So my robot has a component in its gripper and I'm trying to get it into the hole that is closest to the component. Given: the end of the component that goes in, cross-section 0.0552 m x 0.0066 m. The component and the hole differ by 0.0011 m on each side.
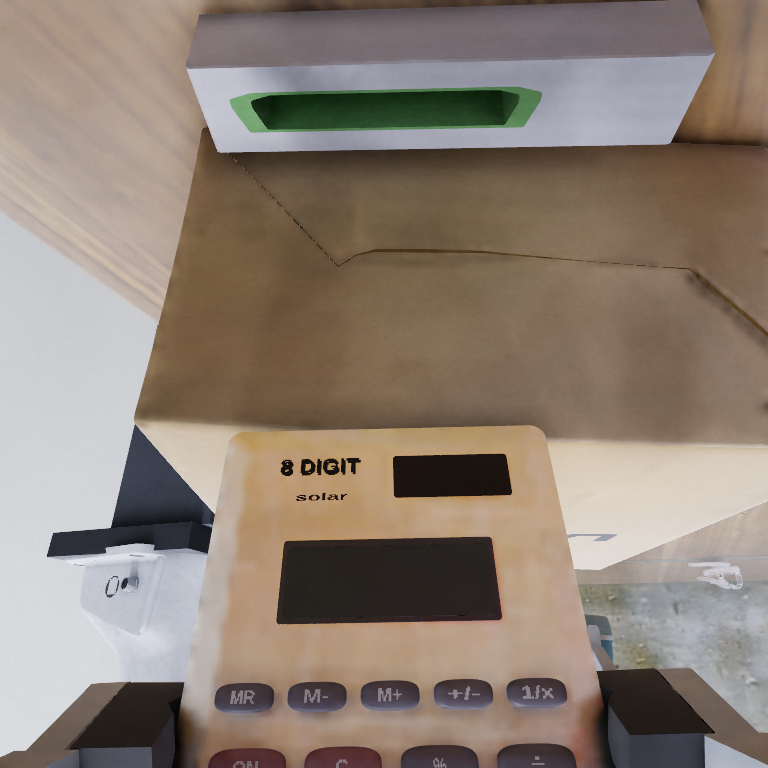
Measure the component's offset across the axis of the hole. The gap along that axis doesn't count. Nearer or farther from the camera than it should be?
farther
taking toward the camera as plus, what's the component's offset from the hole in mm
-10 mm
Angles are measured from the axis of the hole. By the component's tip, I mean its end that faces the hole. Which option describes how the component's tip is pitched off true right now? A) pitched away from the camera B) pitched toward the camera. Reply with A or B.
A
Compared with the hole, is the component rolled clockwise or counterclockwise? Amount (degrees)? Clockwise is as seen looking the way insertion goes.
clockwise, 0.9°
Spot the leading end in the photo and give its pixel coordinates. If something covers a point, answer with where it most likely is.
(386, 433)
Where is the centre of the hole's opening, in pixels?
(384, 110)
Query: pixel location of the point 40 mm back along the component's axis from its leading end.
(390, 683)
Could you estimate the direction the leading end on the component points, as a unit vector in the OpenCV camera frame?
[-0.01, -0.79, 0.61]
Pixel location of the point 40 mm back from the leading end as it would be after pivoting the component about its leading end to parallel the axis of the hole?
(380, 687)
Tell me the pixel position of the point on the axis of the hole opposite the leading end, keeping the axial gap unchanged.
(375, 410)
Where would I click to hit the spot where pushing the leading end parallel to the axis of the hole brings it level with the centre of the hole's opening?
(392, 148)
